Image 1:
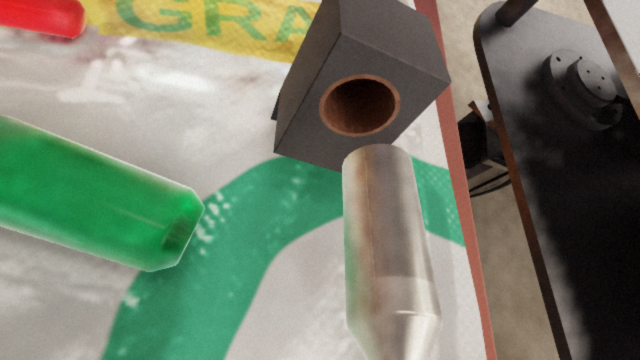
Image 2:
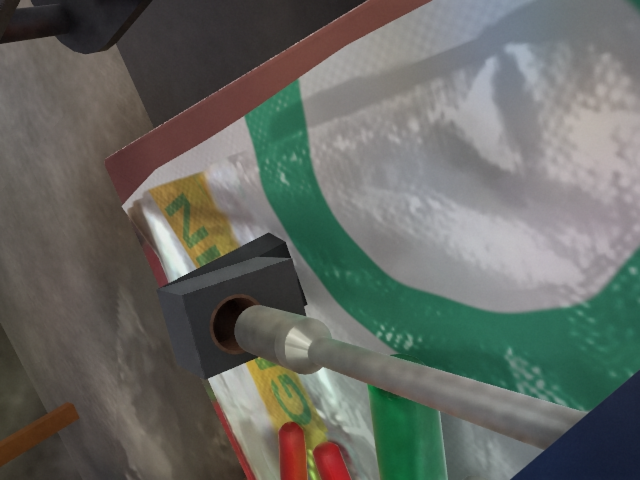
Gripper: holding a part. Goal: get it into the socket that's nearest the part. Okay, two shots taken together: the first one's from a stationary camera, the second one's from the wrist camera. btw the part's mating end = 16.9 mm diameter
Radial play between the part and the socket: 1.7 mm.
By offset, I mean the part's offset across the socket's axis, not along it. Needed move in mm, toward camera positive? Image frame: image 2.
-2.9 mm

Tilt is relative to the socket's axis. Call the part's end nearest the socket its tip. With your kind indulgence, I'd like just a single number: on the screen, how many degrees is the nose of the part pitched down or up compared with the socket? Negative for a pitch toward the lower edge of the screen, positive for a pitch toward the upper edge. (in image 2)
+2°

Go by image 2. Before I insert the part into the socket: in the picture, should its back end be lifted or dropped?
Lifted
